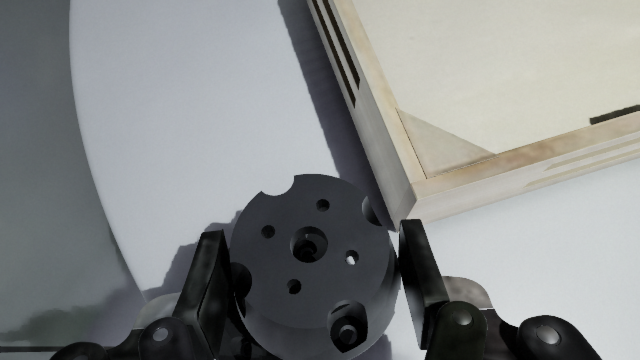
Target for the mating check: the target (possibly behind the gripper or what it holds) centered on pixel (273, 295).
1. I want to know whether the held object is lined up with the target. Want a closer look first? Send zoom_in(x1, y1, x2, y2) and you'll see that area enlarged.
zoom_in(160, 60, 460, 360)
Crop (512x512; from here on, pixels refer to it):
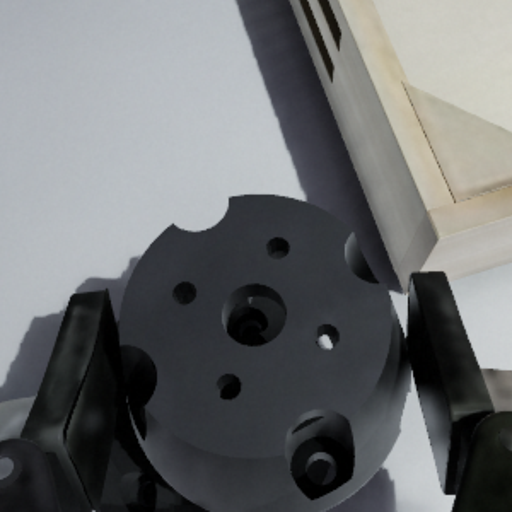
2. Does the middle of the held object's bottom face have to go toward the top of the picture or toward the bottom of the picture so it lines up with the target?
Down
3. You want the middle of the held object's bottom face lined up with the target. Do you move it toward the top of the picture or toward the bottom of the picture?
Down
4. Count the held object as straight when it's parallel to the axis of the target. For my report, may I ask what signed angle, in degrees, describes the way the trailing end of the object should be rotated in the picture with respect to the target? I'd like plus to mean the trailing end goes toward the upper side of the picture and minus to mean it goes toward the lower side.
-5°
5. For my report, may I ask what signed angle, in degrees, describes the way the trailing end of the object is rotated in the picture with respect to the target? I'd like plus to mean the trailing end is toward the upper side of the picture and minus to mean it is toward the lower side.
+5°
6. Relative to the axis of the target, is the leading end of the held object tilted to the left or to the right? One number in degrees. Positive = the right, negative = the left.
+2
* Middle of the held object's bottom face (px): (267, 367)
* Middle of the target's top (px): (193, 402)
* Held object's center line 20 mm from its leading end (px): (261, 342)
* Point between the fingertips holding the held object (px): (262, 296)
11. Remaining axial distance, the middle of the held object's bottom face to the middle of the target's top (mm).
Hard to tell when looking along the axis: probably 6 to 25 mm. A look from the side would settle it.
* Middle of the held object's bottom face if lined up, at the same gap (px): (180, 392)
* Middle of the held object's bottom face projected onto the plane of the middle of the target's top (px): (270, 380)
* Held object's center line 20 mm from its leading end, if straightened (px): (263, 351)
